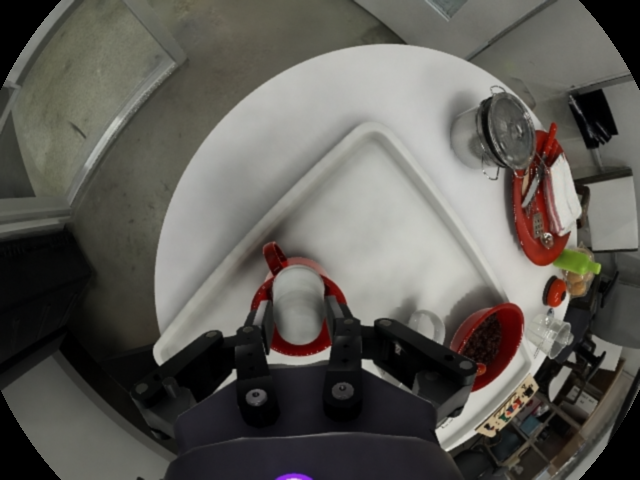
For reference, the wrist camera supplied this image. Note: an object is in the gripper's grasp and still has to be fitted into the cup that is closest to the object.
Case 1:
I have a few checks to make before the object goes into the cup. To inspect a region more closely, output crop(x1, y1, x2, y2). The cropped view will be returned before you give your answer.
crop(180, 190, 410, 420)
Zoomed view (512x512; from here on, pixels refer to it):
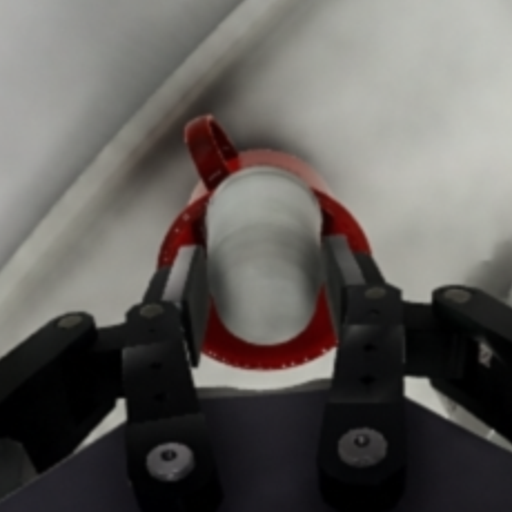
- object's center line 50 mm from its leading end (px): (265, 276)
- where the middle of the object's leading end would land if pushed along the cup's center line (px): (263, 219)
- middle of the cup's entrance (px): (266, 285)
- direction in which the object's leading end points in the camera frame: [-0.09, -0.15, 0.98]

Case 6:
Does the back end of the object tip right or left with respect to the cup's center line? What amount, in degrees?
left, 0.4 degrees

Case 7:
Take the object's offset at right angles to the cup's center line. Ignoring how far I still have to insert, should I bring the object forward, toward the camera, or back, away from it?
I should bring it back.
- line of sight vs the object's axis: 20.2 degrees
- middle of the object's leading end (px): (263, 220)
